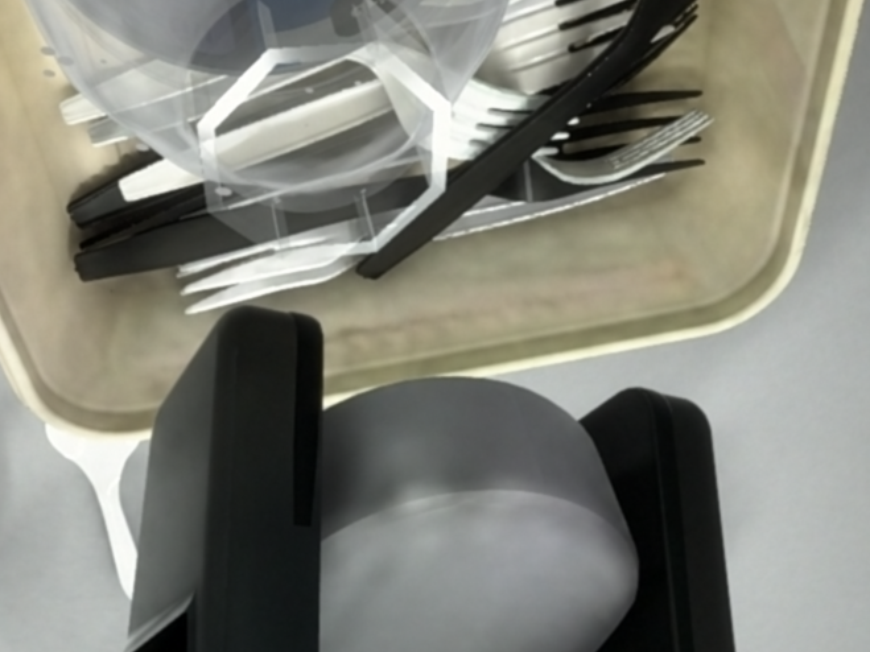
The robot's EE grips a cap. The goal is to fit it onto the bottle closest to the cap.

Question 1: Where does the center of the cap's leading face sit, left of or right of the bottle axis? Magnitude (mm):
0.5 mm right
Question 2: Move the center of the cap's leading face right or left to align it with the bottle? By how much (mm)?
0.5 mm left
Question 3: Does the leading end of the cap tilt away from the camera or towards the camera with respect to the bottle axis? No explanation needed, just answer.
Away
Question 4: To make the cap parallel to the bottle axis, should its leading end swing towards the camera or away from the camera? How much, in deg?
3° towards
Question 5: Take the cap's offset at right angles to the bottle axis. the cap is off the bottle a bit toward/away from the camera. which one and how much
away, 10.0 mm
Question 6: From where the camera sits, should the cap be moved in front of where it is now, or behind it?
in front
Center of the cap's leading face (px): x=420, y=508
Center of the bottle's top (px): x=326, y=159
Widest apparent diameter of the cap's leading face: 370 px
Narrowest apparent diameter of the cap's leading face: 241 px
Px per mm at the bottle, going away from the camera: 9.2
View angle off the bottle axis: 36°
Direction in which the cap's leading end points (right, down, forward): [-0.18, -0.73, 0.66]
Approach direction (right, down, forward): [-0.19, -0.76, 0.62]
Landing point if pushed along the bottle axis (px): x=352, y=241
